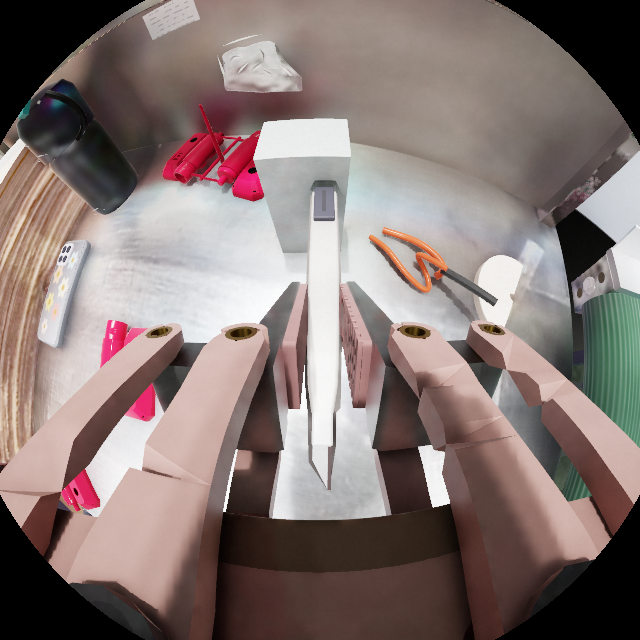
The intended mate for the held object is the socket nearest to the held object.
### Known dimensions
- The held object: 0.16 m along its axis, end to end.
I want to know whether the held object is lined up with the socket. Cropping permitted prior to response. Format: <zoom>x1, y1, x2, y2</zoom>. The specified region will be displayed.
<zoom>280, 180, 400, 300</zoom>
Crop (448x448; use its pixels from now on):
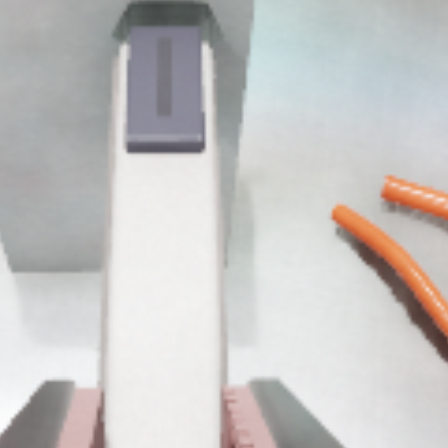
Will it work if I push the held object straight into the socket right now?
Not yet. Swing the held object's back end 8 degrees farther from the camera, pivoting on its leading end. Then guide it straight in.
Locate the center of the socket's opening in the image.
(167, 23)
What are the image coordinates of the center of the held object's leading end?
(163, 44)
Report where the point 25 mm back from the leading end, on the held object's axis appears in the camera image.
(162, 146)
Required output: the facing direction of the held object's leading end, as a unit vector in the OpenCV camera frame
[0.01, -0.93, 0.37]
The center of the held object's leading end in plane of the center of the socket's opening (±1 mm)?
no
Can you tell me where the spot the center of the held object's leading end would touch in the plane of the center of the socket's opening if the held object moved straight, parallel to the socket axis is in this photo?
(163, 24)
